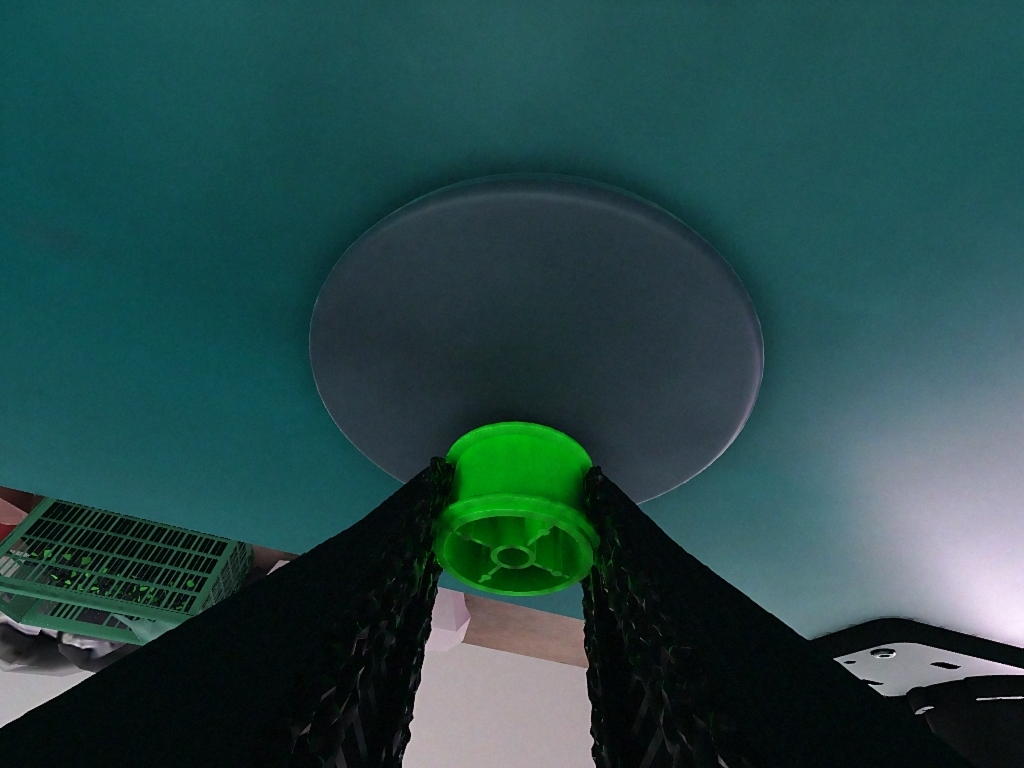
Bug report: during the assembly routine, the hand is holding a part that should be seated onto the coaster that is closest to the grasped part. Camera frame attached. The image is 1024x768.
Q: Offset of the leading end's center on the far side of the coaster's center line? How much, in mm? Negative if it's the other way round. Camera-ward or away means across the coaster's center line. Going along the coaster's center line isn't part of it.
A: 8.8
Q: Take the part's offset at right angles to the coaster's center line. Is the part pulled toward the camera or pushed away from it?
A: pushed
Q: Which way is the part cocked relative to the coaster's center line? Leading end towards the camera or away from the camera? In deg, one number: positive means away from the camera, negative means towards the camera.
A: 5
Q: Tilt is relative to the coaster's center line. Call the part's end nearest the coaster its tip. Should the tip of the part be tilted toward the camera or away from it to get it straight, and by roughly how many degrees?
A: Toward the camera, 5°
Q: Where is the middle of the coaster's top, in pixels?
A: x=526, y=416
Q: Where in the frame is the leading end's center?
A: x=518, y=470
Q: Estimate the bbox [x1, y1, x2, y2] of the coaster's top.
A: [357, 261, 707, 505]
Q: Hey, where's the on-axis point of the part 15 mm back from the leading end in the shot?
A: x=515, y=527
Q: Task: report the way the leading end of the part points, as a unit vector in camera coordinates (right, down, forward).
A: [0.06, -0.62, 0.78]
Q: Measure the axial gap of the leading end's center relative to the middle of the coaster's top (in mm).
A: 9.0
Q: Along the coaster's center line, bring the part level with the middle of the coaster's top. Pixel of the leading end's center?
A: x=521, y=440
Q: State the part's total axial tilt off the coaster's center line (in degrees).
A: 5
